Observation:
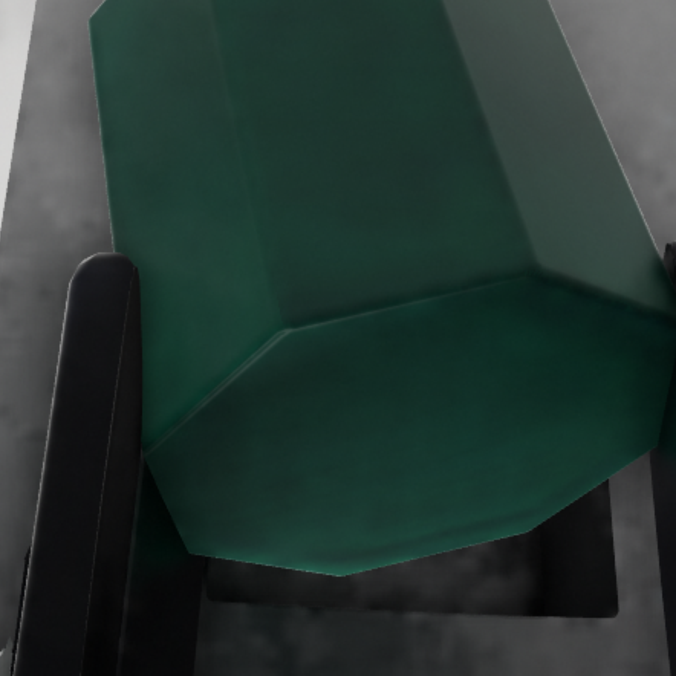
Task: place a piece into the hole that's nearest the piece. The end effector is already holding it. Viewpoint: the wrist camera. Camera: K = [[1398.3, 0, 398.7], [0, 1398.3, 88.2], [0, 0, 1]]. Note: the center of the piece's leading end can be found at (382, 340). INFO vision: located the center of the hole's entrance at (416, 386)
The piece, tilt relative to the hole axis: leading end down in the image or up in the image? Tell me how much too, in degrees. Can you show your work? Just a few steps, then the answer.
Leading end at (382, 340)
30 mm back along its center line: (352, 128)
If it were straight, that would be at (469, 202)
The difference has a component of 74.2 px up in the image
At about 12.75 px/mm, that's 74.2 / 12.75 = 5.8 mm
Its rear end leans asin(5.8 / 30) = 11° that way, so its leading end points down in the image
=> 11 degrees down

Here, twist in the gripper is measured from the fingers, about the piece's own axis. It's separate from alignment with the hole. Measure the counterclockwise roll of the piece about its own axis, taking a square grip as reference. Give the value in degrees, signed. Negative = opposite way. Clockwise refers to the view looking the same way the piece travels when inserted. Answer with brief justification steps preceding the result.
Across its leading end, its midline runs from (281, 363) to (482, 318)
Square in the fingers, that would run from (280, 343) to (485, 338)
So it's rolled about 13° counterclockwise
=> 13

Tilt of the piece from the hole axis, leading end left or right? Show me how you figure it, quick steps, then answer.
Leading end at (382, 340)
30 mm back along its center line: (352, 128)
If it were straight, that would be at (469, 202)
The difference has a component of 111.2 px left
At about 13.87 px/mm, that's 111.2 / 13.87 = 8.0 mm
Its rear end leans asin(8.0 / 30) = 15° that way, so its leading end points right
=> Right

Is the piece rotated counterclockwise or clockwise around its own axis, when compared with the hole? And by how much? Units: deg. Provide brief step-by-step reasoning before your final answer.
Across its leading end, its midline runs from (281, 363) to (482, 318)
Matched to the hole, that would run from (279, 344) to (485, 336)
So it's rolled about 12° counterclockwise
=> 12 degrees counterclockwise

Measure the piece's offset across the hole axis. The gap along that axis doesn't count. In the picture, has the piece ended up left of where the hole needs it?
Yes

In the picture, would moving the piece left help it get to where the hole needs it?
No
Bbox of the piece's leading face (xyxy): [248, 145, 546, 584]
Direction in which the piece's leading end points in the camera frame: [0.06, 0.64, 0.76]
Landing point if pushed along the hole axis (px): (355, 383)
